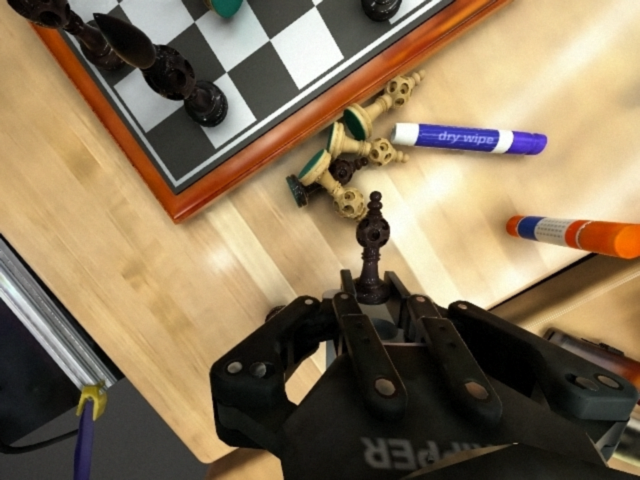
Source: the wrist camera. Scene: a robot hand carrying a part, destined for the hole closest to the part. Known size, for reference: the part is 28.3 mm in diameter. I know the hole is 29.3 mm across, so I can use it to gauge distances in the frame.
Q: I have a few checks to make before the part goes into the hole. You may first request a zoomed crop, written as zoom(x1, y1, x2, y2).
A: zoom(260, 120, 500, 360)
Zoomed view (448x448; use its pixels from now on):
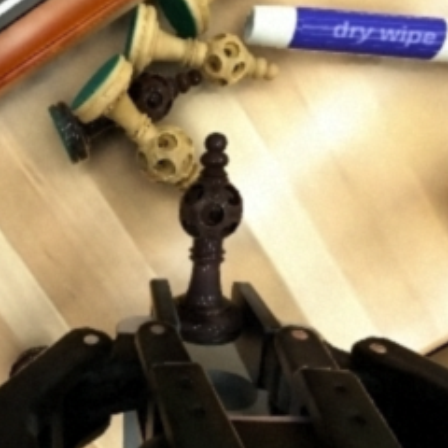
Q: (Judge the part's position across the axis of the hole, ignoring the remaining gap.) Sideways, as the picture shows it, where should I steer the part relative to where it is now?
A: Further right
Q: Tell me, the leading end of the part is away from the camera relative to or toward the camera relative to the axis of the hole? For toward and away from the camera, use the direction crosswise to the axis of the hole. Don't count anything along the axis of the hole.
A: Toward
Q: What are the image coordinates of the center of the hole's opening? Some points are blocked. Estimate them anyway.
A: (218, 388)
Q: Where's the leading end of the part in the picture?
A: (201, 327)
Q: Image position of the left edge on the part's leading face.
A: (162, 323)
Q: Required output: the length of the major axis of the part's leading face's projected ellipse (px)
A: 80 px
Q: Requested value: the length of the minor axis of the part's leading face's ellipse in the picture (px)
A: 34 px
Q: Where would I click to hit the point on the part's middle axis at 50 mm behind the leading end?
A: (209, 190)
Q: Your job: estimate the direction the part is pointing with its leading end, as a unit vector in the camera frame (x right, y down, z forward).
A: [-0.01, 0.98, 0.21]
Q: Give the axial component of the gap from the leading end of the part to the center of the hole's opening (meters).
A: 0.0265 m
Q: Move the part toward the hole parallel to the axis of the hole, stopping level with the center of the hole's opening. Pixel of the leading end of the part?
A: (199, 395)
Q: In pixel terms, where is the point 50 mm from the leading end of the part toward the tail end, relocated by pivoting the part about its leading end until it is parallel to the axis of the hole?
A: (207, 189)
